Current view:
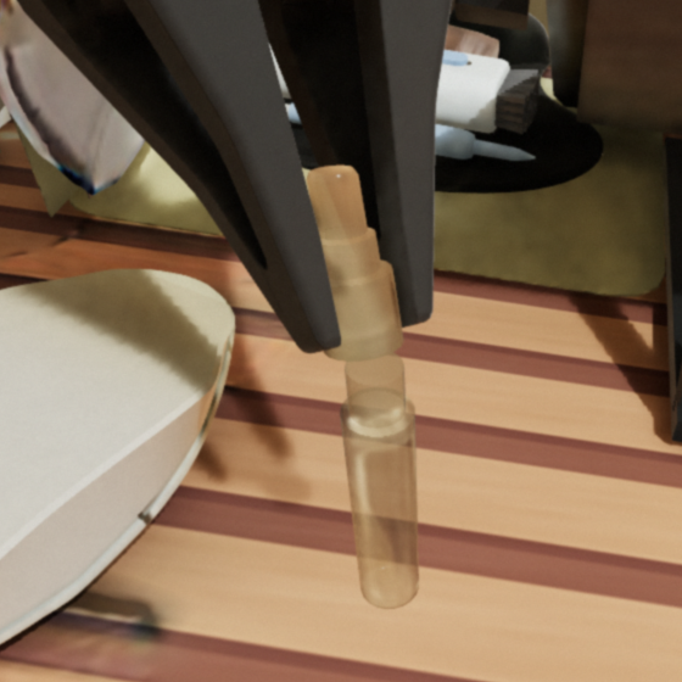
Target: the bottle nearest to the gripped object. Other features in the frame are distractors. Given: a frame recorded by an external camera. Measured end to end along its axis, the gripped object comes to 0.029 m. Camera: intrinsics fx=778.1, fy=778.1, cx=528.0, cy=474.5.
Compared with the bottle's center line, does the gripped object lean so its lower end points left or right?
right

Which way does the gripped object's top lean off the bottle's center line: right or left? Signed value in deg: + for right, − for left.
-5.9

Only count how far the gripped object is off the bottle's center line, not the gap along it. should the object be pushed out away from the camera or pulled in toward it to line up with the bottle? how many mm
pulled in toward the camera, 0.6 mm

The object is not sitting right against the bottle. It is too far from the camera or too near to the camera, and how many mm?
Too far from the camera, by 0.6 mm.

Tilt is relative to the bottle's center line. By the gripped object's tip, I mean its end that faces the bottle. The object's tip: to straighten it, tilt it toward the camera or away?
Away, by 14.5°.

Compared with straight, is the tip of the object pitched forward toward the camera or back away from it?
The tip is pitched forward toward the camera.
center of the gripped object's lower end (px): [363, 344]
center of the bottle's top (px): [374, 366]
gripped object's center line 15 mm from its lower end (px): [348, 259]
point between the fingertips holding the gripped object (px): [368, 339]
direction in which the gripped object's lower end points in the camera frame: [0.05, 0.83, 0.55]
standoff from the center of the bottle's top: 4.5 mm
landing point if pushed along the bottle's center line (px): [365, 364]
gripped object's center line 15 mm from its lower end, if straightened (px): [358, 269]
